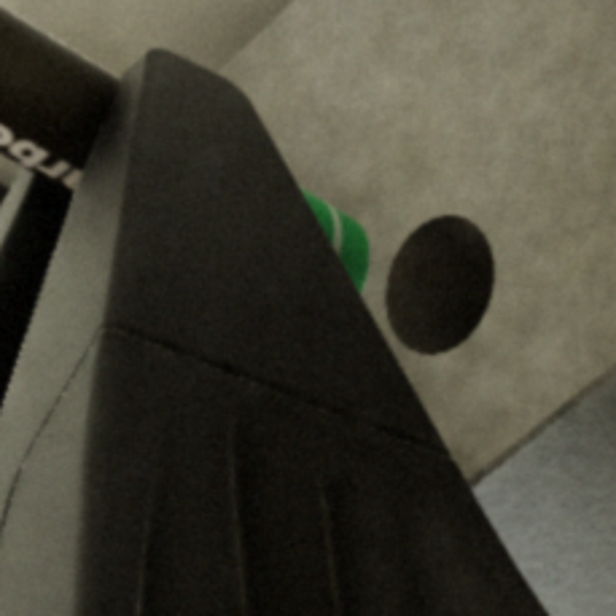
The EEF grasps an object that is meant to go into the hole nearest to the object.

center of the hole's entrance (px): [438, 282]
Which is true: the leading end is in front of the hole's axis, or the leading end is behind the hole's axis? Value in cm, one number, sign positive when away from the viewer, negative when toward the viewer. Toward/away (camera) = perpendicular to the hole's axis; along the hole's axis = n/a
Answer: -0.10
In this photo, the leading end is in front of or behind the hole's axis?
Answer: in front
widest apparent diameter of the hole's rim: 142 px
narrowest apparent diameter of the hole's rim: 104 px
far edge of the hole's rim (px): [394, 256]
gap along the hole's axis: 1.25 cm
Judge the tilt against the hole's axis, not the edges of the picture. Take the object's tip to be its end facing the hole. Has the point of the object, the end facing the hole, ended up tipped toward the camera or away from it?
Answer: Toward the camera
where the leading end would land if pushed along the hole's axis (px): [424, 331]
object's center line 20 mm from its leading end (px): [162, 174]
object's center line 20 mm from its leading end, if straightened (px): [176, 178]
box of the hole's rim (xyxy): [385, 215, 494, 354]
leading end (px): [335, 276]
